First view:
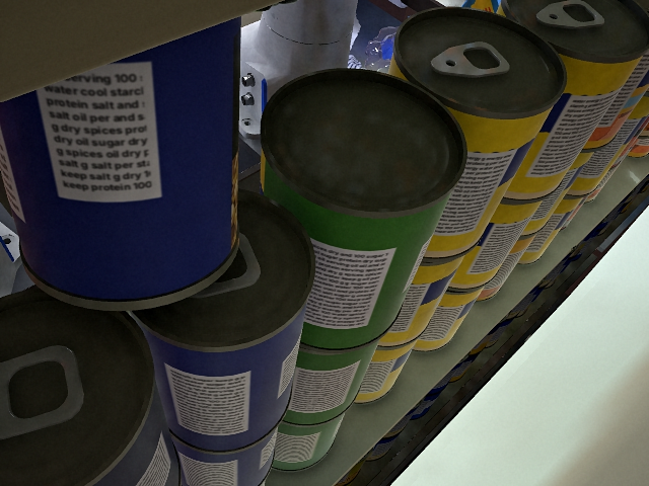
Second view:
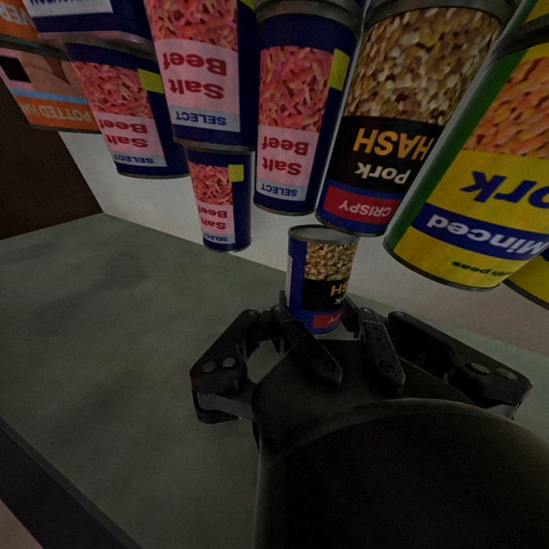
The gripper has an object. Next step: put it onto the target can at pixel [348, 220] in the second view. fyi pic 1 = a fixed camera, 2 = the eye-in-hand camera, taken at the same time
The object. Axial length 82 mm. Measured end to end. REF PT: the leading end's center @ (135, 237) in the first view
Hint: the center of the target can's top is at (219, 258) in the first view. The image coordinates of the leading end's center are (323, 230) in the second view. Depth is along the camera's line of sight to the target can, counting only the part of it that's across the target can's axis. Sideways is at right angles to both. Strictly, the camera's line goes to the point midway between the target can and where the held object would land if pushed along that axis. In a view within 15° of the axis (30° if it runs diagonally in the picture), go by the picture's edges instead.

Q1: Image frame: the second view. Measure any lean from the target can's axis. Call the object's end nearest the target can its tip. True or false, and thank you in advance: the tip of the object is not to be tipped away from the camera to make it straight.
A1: True

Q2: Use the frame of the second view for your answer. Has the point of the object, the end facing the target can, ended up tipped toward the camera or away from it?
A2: Away from it

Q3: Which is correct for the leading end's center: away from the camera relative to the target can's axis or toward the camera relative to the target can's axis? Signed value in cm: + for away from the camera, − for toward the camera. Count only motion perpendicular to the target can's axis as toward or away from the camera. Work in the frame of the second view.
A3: -1.47

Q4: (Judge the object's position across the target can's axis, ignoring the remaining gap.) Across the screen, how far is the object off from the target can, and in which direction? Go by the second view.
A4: 15.3 mm to the left

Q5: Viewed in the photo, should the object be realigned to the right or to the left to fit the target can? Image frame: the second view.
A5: Right

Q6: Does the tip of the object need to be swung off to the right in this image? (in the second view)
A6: Yes.

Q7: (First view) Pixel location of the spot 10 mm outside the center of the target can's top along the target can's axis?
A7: (218, 235)

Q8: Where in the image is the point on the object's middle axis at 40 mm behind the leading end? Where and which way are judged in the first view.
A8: (118, 91)

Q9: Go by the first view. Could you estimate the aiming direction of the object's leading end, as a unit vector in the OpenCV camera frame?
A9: [-0.11, 0.78, 0.61]

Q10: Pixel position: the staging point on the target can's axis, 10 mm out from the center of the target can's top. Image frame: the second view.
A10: (343, 232)

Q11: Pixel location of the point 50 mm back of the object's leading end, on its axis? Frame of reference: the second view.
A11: (314, 287)

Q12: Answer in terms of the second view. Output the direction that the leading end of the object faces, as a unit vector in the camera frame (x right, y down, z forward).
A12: [0.02, -0.89, -0.45]

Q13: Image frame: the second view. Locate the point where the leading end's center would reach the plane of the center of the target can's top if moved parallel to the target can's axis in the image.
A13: (325, 222)

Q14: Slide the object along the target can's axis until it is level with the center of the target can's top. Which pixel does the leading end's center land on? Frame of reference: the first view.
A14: (138, 252)

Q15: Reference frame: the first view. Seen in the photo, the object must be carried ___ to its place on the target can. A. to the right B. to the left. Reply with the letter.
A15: A

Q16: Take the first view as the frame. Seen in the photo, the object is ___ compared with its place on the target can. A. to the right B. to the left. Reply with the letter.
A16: B
